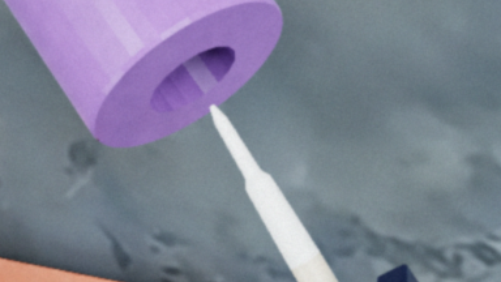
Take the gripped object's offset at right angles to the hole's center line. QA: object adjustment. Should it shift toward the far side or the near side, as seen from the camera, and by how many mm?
Far side, 3 mm
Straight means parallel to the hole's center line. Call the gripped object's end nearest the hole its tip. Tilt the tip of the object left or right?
Left
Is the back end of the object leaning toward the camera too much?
No
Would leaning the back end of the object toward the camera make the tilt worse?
No
